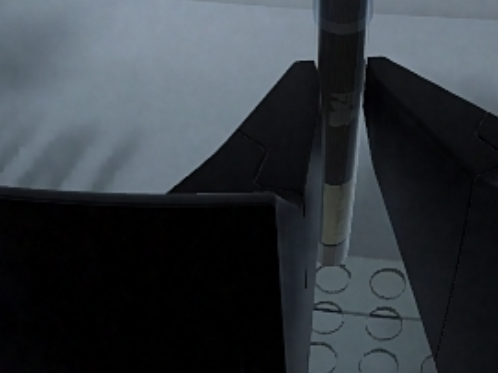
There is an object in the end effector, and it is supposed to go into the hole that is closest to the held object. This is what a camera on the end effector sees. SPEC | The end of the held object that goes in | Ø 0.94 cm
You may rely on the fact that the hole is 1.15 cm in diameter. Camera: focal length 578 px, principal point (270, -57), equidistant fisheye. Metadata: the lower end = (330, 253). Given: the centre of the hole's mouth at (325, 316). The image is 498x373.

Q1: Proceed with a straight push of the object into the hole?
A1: Not yet. Tilt the object's tail end 4° further from the camera, pivoting on its lower end. Shift the object 4.1 mm nearer to the camera. Then guide it straight in.
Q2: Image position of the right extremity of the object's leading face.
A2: (347, 254)
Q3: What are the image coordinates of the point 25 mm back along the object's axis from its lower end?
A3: (333, 207)
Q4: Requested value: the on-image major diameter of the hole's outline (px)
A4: 37
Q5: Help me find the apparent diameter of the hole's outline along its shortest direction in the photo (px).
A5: 31
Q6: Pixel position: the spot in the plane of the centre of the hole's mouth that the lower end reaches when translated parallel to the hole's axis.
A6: (325, 305)
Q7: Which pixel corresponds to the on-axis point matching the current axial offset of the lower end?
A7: (329, 265)
